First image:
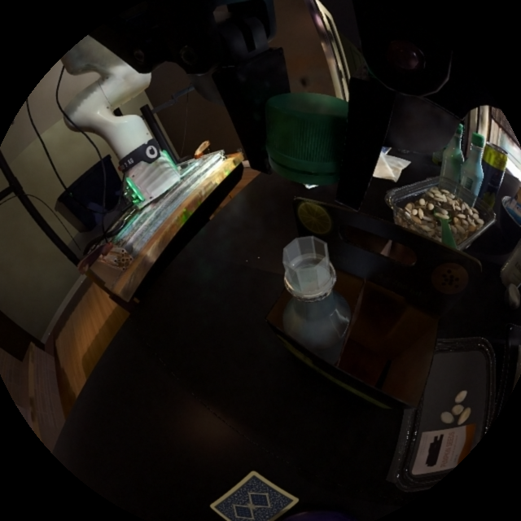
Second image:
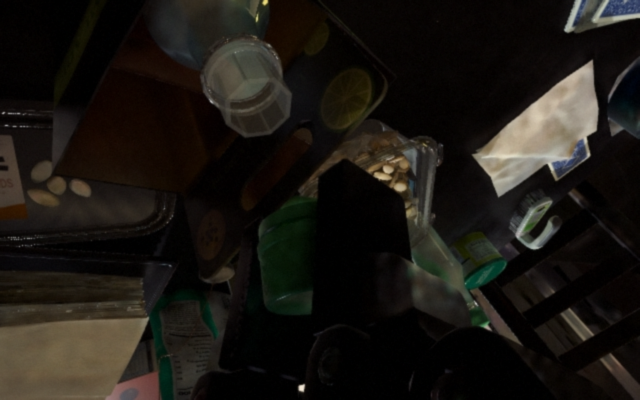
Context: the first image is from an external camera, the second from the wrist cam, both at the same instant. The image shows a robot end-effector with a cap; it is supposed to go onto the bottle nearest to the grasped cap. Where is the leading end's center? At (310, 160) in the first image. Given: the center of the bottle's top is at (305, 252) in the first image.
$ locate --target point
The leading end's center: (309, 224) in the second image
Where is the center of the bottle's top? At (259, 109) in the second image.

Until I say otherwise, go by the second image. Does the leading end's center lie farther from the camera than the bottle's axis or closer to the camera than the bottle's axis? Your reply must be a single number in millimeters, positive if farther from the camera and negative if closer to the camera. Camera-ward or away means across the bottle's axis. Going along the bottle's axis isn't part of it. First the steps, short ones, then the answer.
The second image: leading end at (309, 224), bottle at (259, 109)
The first image: leading end at (310, 160), bottle at (305, 252)
Let g be the gap along the axis, d the offset away from the second image's camera, and s the offset to the right in the second image
s ≈ -1.9 mm
In the second image it looks 29.8 mm out along the axis: 0.61 g + 0.79 d + 0.01 s = 29.8
In the first image it looks 8.0 mm across the axis (right is positive): 0.95 d - 0.31 s = 8.0
Solving: g = 38.8 mm, d = 7.8 mm
=> 7.8
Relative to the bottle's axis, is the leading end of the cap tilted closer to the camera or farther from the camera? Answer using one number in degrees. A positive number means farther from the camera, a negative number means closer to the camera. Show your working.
Leading end at (309, 224)
10 mm back along its center line: (315, 263)
If it were straight, that would be at (325, 257)
The difference has a component of 2.9 px farther from the camera
At about 2.1 px/mm, that's 2.9 / 2.1 = 1.4 mm
Its tail end leans asin(1.4 / 10) = 8° that way, so its leading end points closer to the camera
=> -8
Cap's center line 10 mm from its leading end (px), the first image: (312, 131)
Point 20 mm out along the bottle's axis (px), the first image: (297, 214)
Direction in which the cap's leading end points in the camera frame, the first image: [0.08, 0.48, 0.87]
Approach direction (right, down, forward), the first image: [0.30, 0.64, 0.71]
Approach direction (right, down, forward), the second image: [-0.38, -0.70, 0.60]
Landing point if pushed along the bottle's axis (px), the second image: (262, 130)
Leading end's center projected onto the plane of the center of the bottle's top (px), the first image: (323, 247)
